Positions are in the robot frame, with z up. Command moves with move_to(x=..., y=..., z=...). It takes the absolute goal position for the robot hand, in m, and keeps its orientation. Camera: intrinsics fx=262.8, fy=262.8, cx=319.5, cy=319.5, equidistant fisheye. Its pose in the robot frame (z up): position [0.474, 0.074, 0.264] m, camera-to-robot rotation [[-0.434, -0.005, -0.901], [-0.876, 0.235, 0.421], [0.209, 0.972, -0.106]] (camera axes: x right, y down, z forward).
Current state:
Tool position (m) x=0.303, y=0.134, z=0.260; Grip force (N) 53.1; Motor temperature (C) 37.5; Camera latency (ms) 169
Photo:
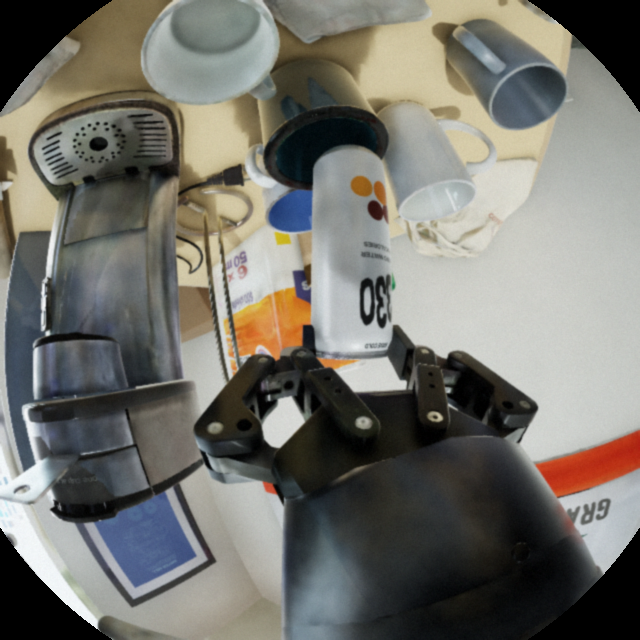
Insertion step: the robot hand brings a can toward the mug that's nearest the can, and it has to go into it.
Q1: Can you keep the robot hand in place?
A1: move_to(x=0.303, y=0.134, z=0.260)
